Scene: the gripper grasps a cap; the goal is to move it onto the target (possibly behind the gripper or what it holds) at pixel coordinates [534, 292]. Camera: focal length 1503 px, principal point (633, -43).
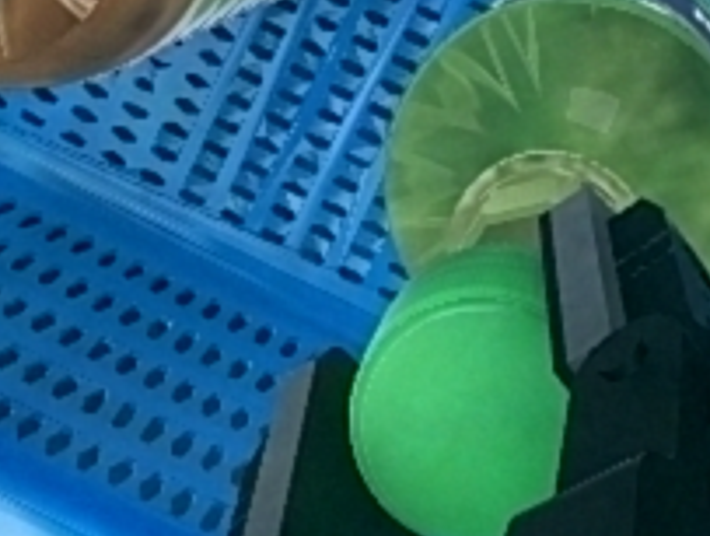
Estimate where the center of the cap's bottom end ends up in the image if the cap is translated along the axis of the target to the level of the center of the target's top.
(523, 308)

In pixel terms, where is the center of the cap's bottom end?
(502, 368)

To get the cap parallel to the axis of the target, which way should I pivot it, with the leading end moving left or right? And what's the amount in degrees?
0°

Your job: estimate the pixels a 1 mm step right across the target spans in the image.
7.4

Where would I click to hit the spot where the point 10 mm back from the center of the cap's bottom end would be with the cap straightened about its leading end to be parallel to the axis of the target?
(490, 399)

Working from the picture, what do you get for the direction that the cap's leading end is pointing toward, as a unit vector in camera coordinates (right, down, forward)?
[0.04, -0.07, 1.00]

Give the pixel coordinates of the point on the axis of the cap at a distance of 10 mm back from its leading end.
(490, 398)

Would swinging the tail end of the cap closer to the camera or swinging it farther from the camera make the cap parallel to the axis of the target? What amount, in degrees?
1° farther

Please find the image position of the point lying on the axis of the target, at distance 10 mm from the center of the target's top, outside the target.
(526, 316)

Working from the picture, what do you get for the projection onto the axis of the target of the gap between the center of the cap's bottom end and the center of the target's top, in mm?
22.2
